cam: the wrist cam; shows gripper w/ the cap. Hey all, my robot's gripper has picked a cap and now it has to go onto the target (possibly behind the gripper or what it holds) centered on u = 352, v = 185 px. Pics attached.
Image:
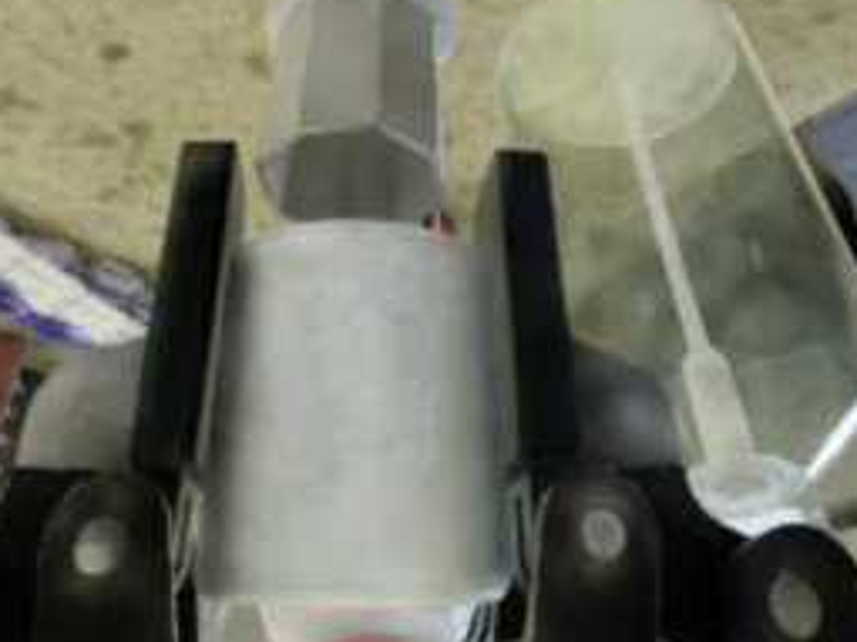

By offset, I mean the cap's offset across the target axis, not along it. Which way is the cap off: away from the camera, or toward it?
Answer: toward

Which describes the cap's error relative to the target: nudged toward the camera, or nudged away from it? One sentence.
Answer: It's nudged toward the camera.

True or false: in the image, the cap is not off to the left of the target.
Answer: True

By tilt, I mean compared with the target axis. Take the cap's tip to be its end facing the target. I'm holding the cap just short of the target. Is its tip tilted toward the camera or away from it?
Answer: Toward the camera.

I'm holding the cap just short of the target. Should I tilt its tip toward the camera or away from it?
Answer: Away from the camera.

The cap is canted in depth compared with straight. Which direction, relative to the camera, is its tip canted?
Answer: Toward the camera
